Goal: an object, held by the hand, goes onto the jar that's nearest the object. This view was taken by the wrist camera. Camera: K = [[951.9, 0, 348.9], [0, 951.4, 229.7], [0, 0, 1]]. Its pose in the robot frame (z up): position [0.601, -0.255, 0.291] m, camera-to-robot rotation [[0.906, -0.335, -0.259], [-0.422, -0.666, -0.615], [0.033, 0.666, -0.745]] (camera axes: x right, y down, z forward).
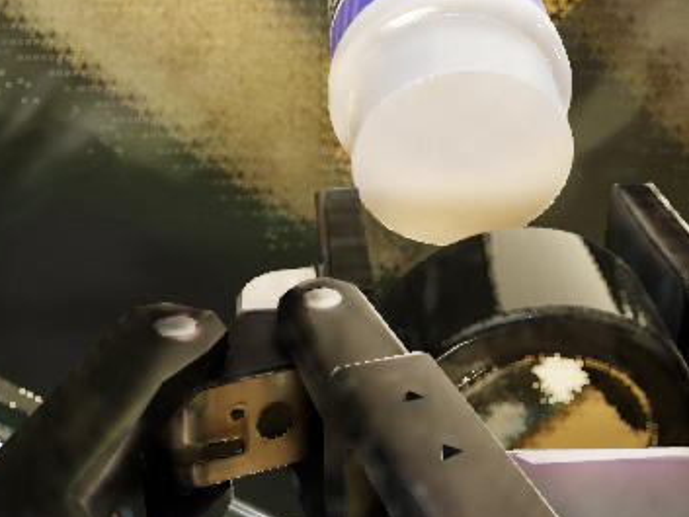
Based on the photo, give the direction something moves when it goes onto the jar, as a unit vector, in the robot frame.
[0.00, 0.00, -1.00]

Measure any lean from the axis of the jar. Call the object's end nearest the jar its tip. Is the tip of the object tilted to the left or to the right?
The tip is tilted to the left.

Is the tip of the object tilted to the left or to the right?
The tip is tilted to the left.

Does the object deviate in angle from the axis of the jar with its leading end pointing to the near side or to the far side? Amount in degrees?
11 degrees to the far side

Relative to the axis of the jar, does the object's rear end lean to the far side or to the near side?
Near side

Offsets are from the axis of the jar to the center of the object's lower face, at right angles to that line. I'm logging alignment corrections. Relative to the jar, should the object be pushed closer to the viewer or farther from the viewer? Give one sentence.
It should be pushed closer to the viewer.

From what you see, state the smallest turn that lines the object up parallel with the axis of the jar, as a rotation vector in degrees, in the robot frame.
[10, -5, 0]
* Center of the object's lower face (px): [510, 351]
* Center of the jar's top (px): [462, 165]
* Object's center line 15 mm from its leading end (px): [530, 417]
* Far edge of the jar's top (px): [478, 244]
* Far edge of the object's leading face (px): [532, 454]
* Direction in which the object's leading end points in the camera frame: [-0.04, -0.50, 0.86]
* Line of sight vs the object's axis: 39 degrees
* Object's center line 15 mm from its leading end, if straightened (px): [527, 432]
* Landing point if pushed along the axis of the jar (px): [481, 210]
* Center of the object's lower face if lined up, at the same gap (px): [489, 305]
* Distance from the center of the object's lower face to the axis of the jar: 11.1 mm
